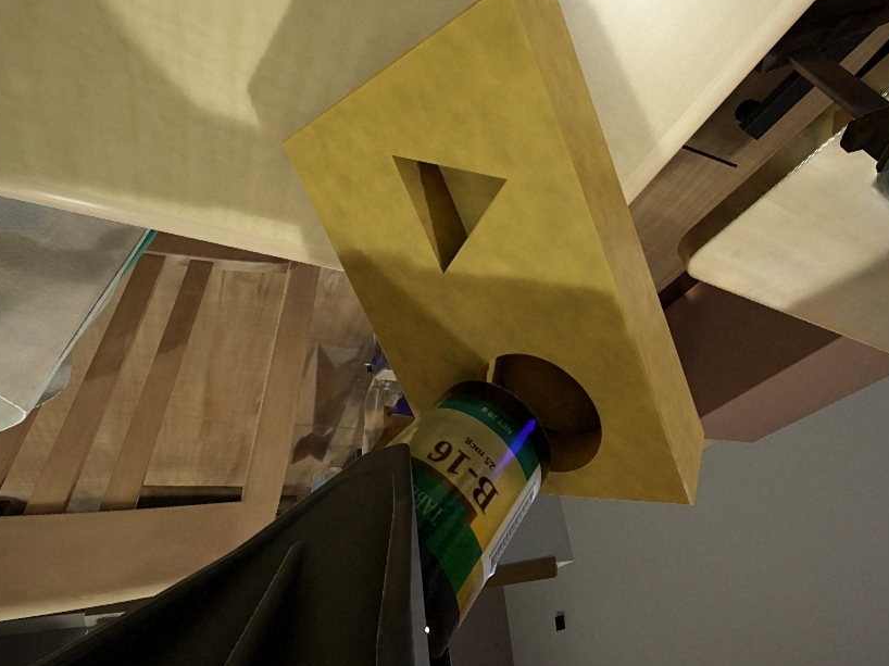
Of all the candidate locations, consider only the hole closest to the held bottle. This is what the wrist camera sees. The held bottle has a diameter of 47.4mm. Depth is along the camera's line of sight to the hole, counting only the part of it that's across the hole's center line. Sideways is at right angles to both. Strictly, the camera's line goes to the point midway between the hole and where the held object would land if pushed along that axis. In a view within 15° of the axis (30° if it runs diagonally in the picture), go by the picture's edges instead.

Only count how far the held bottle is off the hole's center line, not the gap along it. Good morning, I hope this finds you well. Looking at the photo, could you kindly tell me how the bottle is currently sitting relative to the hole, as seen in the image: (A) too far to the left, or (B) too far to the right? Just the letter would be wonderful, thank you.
A

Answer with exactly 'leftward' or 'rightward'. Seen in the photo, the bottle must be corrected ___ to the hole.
rightward

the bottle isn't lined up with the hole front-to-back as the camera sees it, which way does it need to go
forward, toward the camera

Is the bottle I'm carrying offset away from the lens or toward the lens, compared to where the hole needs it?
It's offset away from the lens.

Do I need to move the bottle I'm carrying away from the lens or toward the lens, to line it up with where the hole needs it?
I need to move it toward the lens.

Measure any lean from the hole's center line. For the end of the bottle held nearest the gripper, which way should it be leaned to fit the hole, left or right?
right

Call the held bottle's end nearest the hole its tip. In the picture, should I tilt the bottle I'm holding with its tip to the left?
Yes

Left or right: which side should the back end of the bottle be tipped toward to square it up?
Right
